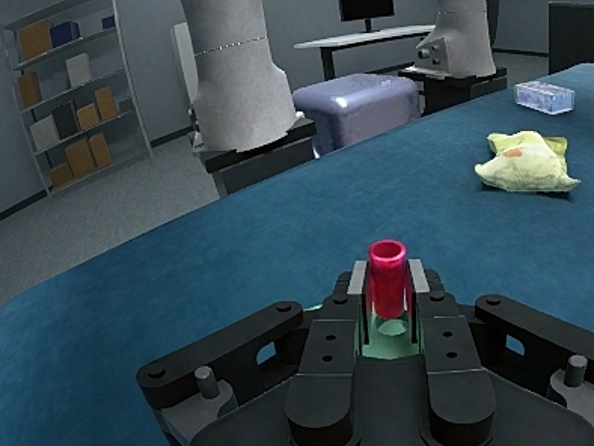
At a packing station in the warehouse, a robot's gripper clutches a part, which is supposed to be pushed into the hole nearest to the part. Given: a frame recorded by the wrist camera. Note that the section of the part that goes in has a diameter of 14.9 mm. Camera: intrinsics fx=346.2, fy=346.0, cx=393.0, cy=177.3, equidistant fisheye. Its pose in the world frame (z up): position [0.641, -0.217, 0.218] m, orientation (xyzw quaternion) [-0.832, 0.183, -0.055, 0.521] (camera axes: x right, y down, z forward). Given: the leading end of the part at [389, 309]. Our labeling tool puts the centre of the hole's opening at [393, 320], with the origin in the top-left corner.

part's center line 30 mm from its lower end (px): [387, 260]
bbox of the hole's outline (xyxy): [374, 307, 411, 335]
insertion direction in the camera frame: [0.10, 0.89, 0.45]
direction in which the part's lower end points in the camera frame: [0.02, 0.92, 0.38]
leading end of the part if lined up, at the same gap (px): [390, 303]
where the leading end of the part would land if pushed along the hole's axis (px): [392, 326]
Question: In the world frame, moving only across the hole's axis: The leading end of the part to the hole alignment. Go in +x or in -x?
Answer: +x
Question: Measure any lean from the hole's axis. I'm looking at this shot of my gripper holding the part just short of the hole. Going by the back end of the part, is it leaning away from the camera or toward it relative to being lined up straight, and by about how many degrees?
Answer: Away from the camera, 4°
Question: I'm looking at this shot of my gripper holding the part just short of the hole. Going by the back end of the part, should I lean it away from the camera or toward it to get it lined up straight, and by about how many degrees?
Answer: Toward the camera, 4°
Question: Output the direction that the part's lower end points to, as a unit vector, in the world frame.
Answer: [-0.10, -0.04, -0.99]
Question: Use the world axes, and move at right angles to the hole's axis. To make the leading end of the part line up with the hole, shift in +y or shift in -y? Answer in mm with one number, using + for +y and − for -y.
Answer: 4
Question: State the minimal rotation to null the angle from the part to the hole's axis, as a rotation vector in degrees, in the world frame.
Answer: [2, -6, 0]
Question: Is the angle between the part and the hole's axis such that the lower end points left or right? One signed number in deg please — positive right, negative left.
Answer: -5
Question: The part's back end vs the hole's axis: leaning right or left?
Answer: right
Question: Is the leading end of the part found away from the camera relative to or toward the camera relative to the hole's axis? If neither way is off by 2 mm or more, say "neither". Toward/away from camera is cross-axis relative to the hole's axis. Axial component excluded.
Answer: toward
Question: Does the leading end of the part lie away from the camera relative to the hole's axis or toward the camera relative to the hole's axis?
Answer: toward
